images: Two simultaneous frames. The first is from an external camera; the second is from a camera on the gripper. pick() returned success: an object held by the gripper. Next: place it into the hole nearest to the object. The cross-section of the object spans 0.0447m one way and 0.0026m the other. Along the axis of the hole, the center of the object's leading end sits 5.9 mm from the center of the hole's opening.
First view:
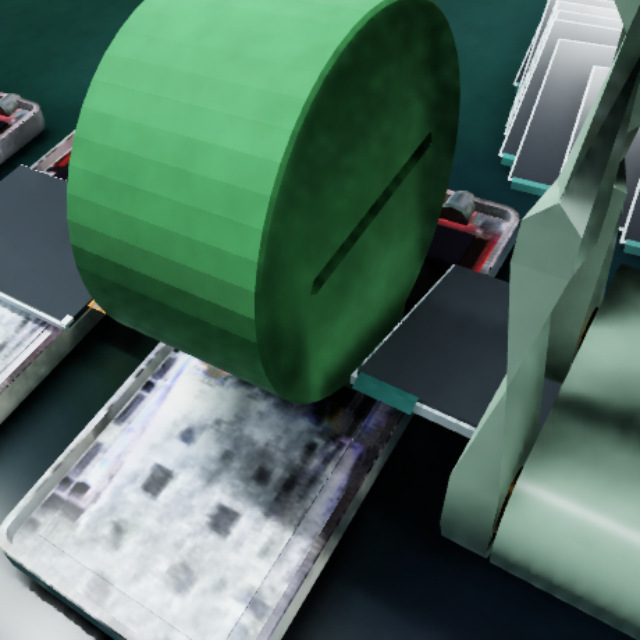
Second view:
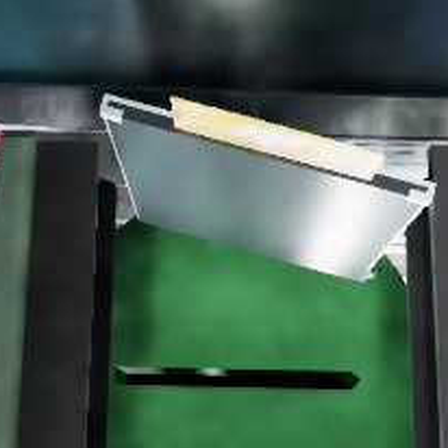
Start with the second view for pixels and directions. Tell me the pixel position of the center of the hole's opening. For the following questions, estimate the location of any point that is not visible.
x=238, y=378

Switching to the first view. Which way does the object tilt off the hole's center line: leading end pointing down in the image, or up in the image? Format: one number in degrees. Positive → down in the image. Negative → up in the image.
-1

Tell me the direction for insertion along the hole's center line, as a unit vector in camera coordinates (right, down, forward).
[-0.81, -0.29, 0.52]

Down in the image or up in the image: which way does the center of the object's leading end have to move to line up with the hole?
up

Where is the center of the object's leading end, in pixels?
x=403, y=319

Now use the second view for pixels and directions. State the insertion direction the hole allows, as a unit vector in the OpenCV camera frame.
[-0.03, 0.23, 0.97]

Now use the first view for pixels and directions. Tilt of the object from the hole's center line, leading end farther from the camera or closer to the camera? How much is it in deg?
0°

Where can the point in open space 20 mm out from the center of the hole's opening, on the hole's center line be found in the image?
x=486, y=241

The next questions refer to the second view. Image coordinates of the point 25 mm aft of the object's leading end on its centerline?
x=259, y=215

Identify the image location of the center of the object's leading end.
x=255, y=247

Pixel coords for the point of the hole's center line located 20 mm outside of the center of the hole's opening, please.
x=238, y=371

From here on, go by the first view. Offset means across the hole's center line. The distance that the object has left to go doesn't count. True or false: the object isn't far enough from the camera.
False

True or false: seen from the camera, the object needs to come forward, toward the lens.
True

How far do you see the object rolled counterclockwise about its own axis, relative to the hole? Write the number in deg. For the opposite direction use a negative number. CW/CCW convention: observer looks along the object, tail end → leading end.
-14

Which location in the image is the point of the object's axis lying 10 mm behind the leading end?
x=453, y=338

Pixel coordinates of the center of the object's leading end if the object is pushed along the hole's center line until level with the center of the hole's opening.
x=374, y=308

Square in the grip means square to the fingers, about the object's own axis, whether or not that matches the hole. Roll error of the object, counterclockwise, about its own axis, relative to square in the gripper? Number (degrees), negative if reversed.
-15

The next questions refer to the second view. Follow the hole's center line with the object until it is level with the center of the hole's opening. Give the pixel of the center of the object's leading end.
x=254, y=253

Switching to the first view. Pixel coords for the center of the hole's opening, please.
x=375, y=208
